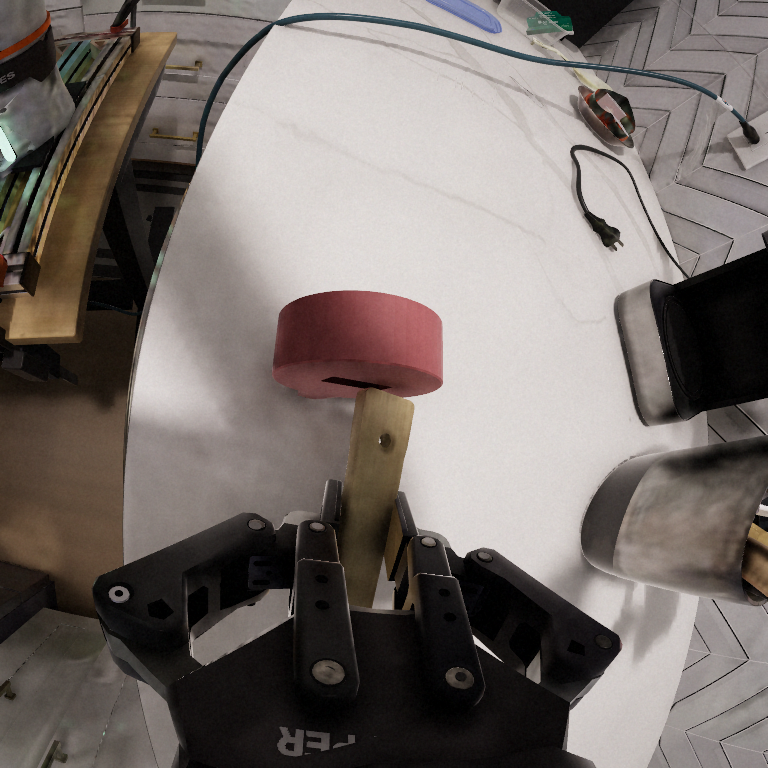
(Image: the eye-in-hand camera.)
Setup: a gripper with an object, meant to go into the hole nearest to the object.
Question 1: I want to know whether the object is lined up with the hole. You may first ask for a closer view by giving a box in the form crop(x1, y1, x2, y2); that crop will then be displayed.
crop(250, 300, 530, 580)
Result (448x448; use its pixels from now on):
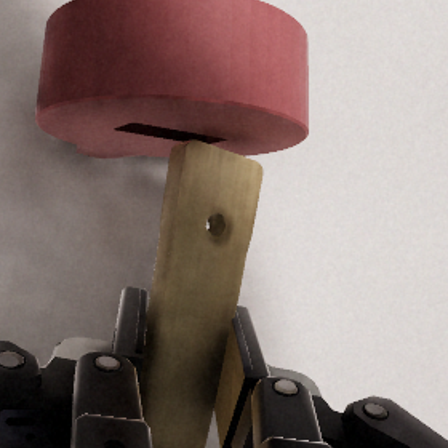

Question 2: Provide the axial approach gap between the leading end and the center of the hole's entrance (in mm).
3

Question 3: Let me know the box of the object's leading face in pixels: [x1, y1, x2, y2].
[173, 136, 263, 164]

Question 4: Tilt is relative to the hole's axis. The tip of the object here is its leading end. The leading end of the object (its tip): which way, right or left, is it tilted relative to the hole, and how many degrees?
Right, 7°

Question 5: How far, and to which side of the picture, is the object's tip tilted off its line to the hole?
7° to the right

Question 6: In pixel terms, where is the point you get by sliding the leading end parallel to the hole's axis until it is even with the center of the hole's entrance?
[220, 138]

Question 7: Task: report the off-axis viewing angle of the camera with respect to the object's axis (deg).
76

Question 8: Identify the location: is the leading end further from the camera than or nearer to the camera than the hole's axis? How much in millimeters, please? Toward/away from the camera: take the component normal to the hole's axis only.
2 mm further

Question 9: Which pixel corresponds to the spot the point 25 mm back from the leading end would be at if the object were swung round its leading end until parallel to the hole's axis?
[216, 249]

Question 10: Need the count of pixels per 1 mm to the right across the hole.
3.9

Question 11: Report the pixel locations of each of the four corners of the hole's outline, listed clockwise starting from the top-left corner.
[111, 129], [131, 121], [229, 139], [205, 145]

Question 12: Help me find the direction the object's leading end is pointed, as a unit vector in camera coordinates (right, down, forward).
[0.15, -0.95, 0.27]

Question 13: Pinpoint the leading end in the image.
[219, 151]

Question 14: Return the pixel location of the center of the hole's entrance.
[171, 134]

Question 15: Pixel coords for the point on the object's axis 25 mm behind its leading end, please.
[204, 247]

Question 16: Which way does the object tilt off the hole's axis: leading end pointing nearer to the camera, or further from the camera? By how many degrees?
4° further

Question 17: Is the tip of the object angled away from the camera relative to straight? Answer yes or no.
yes

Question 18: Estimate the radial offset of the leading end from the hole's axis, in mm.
13
